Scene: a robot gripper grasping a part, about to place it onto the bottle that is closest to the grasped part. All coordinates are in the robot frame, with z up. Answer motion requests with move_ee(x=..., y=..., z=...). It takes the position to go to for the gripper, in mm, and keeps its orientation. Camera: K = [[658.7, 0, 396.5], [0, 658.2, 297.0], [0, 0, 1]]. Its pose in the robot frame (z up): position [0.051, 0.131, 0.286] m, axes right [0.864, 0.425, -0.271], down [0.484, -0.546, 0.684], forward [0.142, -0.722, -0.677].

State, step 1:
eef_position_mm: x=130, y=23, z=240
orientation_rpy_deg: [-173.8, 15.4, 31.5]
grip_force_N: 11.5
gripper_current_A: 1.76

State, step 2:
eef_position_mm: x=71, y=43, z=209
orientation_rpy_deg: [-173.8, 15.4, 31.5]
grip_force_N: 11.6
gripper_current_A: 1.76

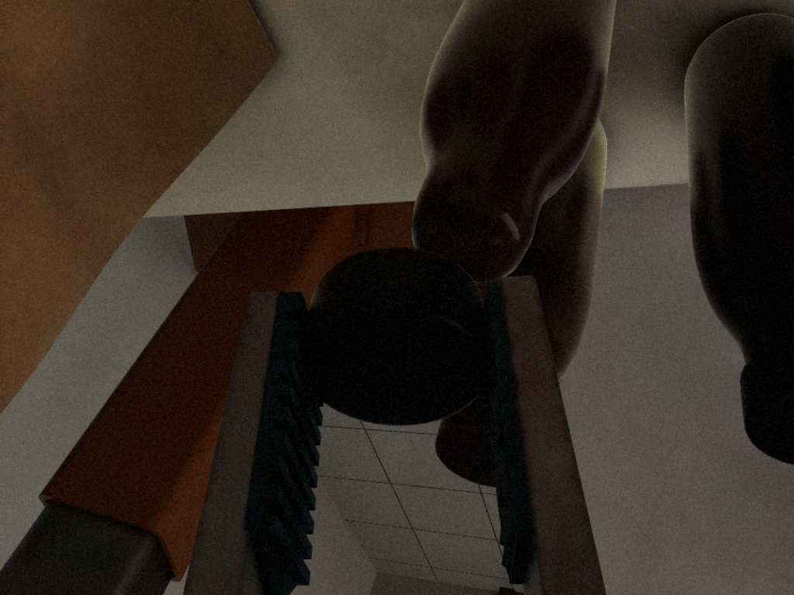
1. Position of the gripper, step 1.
x=130, y=23, z=240

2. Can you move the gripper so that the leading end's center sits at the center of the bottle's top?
move_ee(x=80, y=41, z=182)

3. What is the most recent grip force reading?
11.6 N
